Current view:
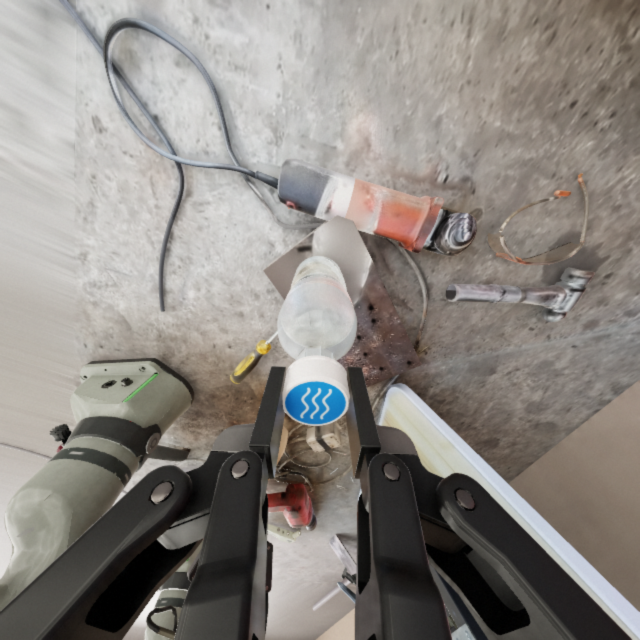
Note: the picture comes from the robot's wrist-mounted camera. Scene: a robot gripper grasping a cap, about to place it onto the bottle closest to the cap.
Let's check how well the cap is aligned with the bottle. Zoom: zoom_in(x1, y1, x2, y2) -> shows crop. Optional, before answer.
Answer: zoom_in(220, 280, 400, 460)
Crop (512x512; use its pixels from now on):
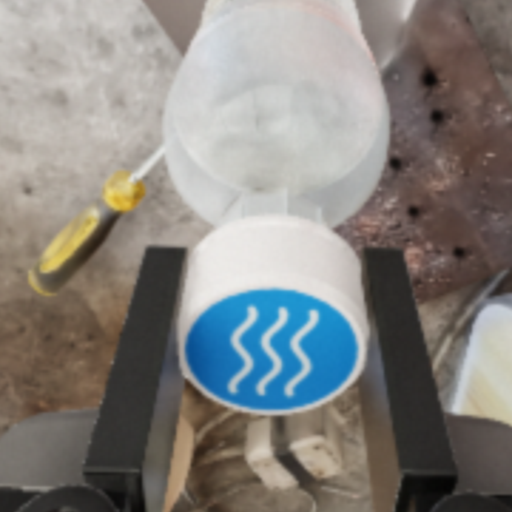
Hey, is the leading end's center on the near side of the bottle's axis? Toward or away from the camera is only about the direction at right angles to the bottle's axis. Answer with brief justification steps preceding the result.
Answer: Leading end at (273, 288), bottle at (272, 258)
Gap along the axis ≈ 27.6 mm
Pushed straight on, it lands at (275, 196)
Its miss has a component of 61.4 px to the near side
Scale that way ≈ 3.63 px/mm
Offset = 61.4 / 3.63 = 16.9 mm
=> Yes
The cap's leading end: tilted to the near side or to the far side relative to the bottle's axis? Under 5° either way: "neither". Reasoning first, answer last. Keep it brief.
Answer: Leading end at (273, 288)
10 mm back along its center line: (272, 333)
If it were straight, that would be at (272, 333)
The difference has a component of 0.1 px to the far side
At about 4.55 px/mm, that's 0.1 / 4.55 = 0.0 mm
Its back end leans asin(0.0 / 10) = 0° that way
=> neither
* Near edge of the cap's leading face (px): (274, 214)
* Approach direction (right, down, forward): [0.00, -0.45, 0.89]
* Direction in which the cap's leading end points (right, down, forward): [0.00, -0.46, 0.89]
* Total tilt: 0°
